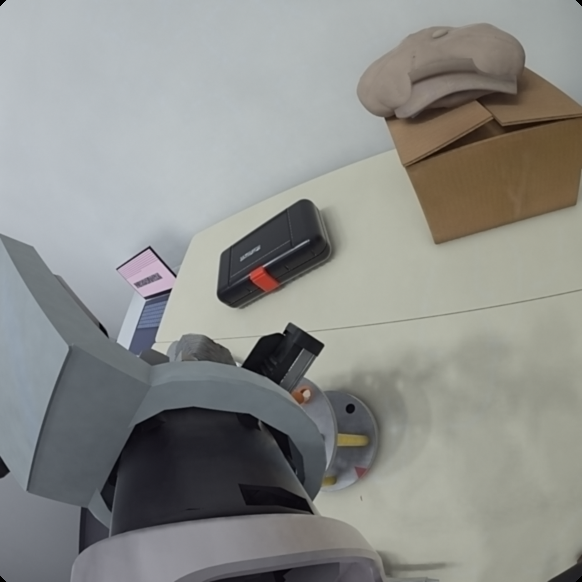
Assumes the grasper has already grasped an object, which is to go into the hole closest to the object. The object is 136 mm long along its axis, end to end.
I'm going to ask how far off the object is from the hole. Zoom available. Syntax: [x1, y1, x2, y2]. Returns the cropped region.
[230, 340, 330, 440]
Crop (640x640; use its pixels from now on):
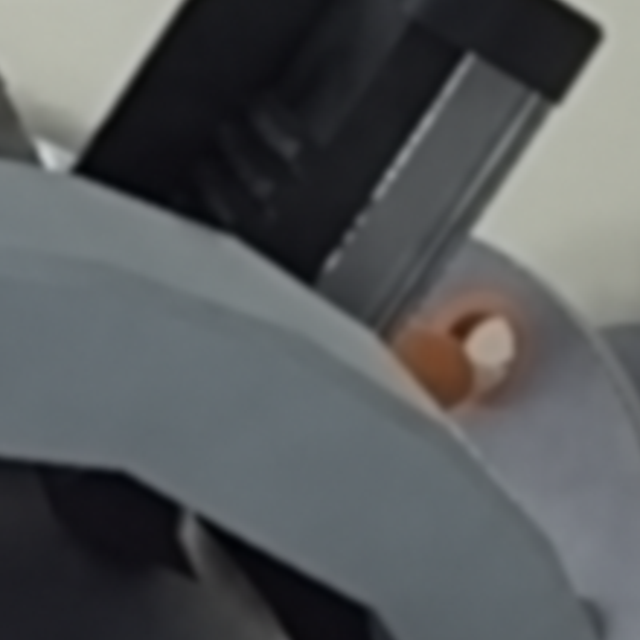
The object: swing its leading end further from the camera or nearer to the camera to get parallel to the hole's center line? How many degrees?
nearer, 1°
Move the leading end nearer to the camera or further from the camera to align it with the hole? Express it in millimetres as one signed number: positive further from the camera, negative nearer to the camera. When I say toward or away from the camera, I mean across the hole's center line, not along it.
1.7
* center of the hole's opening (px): (475, 351)
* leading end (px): (450, 379)
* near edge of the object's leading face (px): (478, 387)
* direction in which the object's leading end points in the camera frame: [0.57, 0.46, 0.68]
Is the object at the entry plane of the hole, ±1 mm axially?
no
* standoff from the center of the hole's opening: 6.2 mm
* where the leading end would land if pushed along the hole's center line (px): (474, 386)
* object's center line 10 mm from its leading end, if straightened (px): (410, 367)
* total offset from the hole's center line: 5.2 mm
